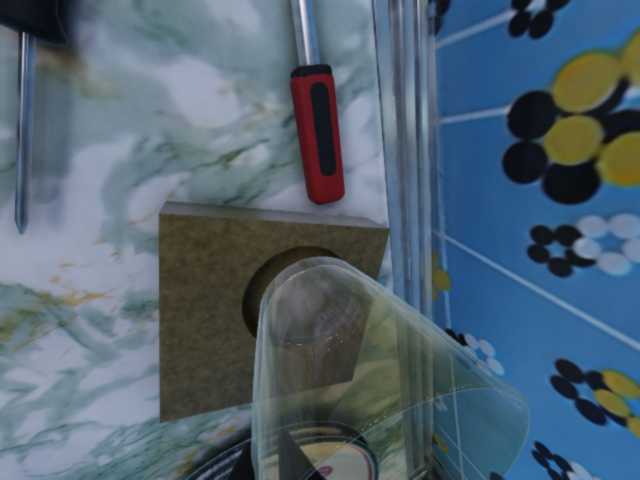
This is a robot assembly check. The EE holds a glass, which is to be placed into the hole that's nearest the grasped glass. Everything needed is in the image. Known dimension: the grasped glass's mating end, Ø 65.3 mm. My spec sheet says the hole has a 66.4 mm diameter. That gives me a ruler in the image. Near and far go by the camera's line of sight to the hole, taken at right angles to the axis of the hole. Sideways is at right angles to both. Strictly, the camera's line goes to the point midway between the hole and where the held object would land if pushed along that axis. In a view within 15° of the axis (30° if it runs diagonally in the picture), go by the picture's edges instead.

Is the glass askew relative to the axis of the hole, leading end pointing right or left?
right

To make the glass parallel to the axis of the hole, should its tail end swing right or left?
right

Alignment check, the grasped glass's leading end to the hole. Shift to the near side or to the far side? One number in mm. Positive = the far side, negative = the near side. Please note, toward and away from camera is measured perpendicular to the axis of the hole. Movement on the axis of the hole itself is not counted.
-4.0

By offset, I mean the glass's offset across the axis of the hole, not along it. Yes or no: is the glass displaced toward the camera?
No
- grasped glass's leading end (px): (313, 303)
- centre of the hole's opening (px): (301, 299)
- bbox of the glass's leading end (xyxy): [260, 255, 362, 345]
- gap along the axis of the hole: 4.2 mm
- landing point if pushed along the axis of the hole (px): (311, 299)
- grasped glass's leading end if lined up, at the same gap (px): (303, 303)
